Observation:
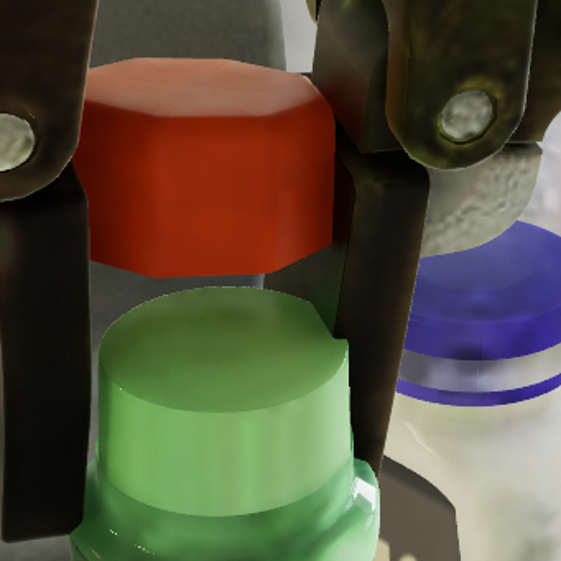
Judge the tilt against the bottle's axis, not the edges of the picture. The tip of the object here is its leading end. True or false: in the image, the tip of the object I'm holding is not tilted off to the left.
False
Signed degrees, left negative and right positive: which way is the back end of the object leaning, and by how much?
+2°
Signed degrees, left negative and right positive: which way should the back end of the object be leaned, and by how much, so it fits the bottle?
-2°
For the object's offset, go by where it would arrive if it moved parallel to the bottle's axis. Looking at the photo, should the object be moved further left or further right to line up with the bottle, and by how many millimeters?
Further right, 2 mm
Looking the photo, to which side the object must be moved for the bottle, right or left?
Right
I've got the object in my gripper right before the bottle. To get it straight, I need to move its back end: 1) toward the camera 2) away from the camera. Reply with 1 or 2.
1
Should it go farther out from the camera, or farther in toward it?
Farther in toward the camera, 7 mm.
